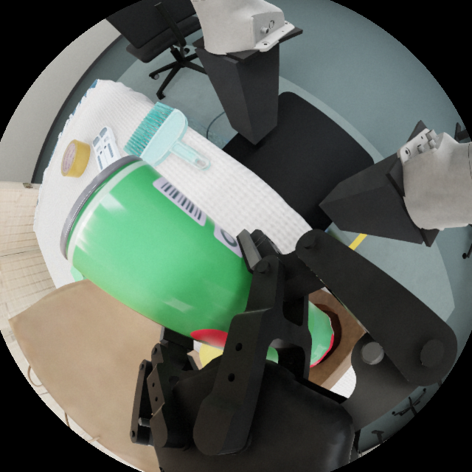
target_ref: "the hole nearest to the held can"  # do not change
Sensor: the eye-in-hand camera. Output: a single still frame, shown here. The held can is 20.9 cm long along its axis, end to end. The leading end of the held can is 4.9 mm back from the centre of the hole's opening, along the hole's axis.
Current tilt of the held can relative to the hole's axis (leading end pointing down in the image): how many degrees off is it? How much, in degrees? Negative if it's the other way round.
-2

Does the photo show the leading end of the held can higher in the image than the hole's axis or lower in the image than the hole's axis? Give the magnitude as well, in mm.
Lower, 2.7 mm

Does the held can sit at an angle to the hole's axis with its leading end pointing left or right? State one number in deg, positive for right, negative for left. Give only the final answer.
0

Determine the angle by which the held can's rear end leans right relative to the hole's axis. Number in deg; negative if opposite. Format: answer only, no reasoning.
0

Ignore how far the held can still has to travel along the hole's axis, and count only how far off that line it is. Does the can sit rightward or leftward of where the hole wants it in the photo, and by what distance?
Leftward, 7.2 mm

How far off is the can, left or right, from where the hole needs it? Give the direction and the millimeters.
7.2 mm left

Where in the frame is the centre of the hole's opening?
(310,334)

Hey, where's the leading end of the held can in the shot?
(303,337)

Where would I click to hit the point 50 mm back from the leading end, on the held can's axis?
(278,326)

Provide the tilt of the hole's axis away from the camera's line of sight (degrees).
29 degrees

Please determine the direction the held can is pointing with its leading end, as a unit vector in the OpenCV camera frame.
[0.69, 0.60, 0.41]

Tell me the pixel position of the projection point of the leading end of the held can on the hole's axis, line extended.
(308,333)

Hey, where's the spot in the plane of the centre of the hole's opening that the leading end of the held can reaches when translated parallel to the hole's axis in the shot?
(304,338)
